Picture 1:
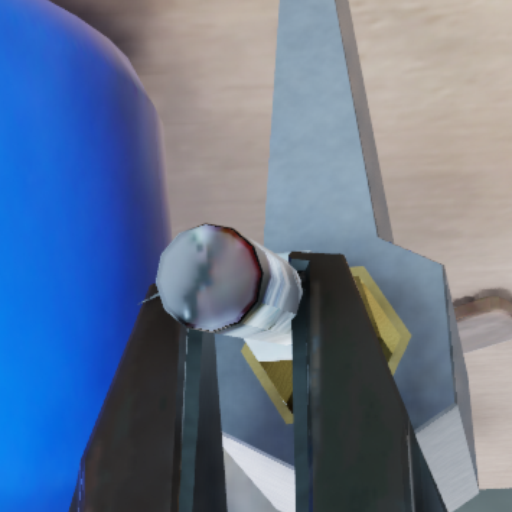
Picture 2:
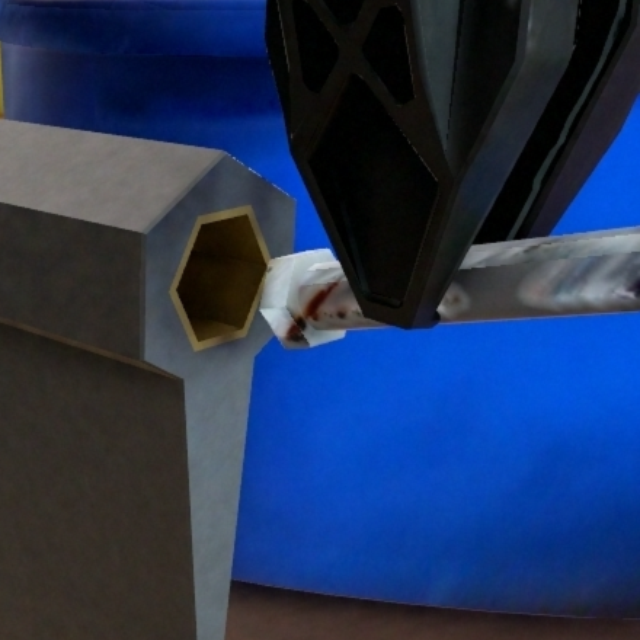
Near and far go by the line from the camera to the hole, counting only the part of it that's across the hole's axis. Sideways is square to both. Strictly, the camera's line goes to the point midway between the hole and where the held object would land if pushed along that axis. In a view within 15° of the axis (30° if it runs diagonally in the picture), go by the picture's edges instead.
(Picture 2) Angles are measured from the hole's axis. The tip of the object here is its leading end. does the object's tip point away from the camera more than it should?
yes
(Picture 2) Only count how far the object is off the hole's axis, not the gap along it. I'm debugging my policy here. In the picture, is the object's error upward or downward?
Downward
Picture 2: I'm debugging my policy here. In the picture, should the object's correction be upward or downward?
Upward
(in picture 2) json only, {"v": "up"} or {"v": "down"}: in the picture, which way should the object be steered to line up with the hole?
{"v": "up"}
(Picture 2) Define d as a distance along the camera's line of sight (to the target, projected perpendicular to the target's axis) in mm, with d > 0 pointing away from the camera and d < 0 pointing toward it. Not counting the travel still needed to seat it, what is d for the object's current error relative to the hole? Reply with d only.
2.8
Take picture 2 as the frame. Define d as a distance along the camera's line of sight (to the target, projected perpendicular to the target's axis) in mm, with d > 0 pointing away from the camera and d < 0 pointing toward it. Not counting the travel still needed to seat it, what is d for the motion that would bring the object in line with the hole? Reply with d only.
-2.8
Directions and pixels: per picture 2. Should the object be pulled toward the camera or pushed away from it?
pulled
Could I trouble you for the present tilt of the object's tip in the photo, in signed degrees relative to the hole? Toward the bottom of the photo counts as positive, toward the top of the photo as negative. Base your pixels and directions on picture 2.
+14°
